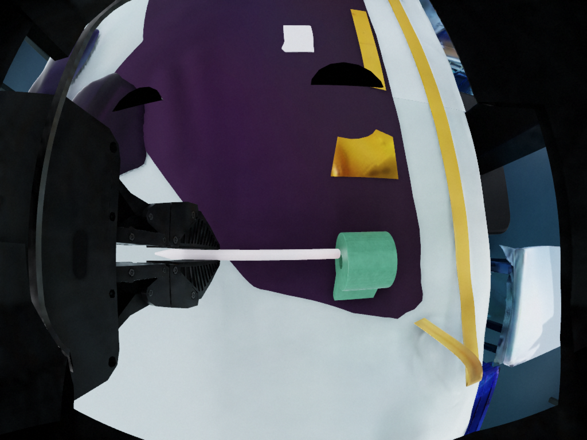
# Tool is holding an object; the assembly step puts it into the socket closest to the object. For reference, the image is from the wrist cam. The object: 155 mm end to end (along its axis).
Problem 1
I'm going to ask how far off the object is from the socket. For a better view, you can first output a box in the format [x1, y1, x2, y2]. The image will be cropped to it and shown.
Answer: [270, 200, 370, 300]
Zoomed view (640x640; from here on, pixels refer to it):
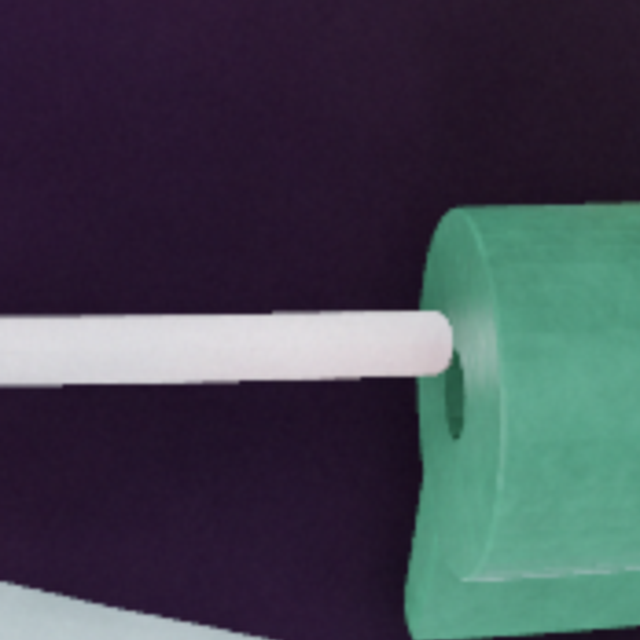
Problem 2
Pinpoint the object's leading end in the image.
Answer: [443, 342]
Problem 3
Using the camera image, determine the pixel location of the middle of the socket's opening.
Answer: [454, 394]
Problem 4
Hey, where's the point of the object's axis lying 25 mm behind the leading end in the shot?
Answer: [263, 347]
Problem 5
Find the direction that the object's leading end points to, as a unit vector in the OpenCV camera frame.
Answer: [0.98, 0.01, 0.19]
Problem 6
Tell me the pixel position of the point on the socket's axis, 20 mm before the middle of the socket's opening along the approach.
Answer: [305, 400]
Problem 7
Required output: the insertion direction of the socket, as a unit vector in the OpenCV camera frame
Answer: [1.00, -0.01, 0.04]
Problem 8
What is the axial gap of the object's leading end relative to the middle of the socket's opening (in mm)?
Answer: 1.0
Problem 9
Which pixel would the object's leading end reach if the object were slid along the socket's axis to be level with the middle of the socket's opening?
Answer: [450, 341]
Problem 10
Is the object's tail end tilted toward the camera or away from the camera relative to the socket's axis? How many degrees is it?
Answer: 9° toward
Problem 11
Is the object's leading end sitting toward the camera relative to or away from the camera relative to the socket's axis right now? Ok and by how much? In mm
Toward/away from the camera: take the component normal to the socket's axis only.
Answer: Can't tell exactly from this view: probably between 2.0 mm toward and 7.0 mm away. I'd look again from closer, or from another side.
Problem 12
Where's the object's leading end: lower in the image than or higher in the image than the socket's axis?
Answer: Higher
